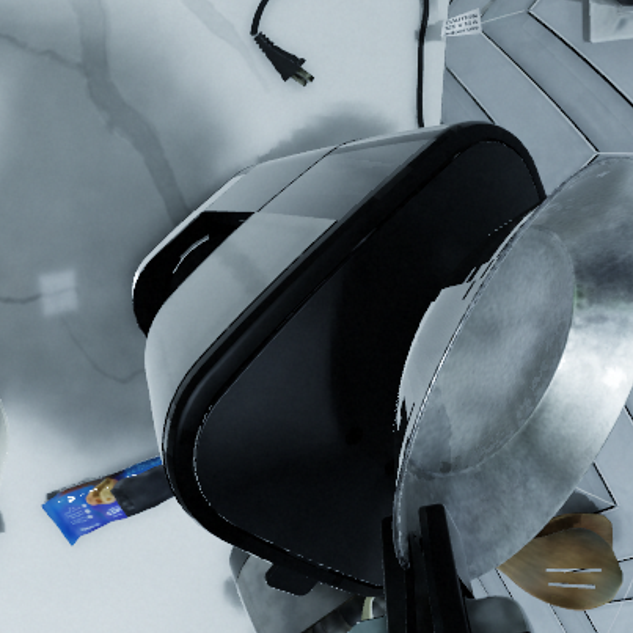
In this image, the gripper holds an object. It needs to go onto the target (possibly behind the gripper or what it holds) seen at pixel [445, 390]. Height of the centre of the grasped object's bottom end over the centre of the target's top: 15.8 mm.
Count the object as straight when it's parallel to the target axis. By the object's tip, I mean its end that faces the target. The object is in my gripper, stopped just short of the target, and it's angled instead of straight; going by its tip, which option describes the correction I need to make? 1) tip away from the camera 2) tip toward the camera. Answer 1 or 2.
1
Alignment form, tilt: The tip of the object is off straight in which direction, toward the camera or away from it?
The tip is off straight by 7° toward the camera.
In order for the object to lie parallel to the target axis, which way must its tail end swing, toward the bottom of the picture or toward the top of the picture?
Up
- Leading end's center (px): (499, 357)
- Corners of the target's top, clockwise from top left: (500, 98), (587, 340), (405, 603), (128, 480)
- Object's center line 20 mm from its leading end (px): (551, 382)
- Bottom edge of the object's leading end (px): (438, 478)
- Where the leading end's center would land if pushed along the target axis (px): (463, 344)
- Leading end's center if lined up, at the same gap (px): (479, 405)
